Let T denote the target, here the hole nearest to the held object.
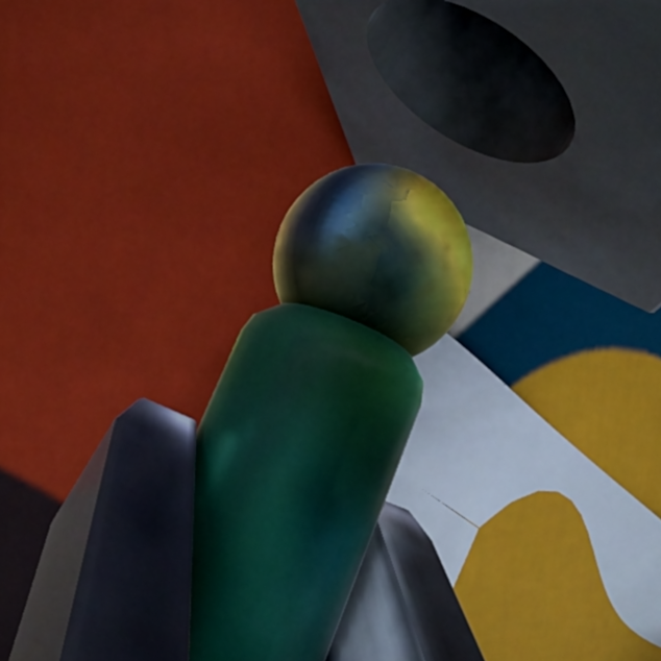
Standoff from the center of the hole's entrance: 15 mm
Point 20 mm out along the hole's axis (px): (389, 213)

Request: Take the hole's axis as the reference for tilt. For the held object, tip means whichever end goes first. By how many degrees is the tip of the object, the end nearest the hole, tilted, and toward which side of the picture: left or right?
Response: 9° to the left

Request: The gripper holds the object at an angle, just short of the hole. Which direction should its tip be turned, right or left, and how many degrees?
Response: Right, 9 degrees
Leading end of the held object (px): (407, 179)

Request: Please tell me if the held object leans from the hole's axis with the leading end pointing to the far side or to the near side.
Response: Far side

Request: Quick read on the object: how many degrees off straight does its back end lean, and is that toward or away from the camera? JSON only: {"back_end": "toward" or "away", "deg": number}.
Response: {"back_end": "toward", "deg": 6}
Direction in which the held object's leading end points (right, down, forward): [0.37, -0.91, 0.17]
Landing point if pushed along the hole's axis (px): (463, 90)

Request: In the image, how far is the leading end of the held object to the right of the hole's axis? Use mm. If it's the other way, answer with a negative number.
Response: 0

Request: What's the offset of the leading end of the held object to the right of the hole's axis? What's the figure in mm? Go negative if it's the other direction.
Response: 0
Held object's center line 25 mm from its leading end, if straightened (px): (309, 338)
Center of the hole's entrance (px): (465, 89)
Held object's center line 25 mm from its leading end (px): (338, 350)
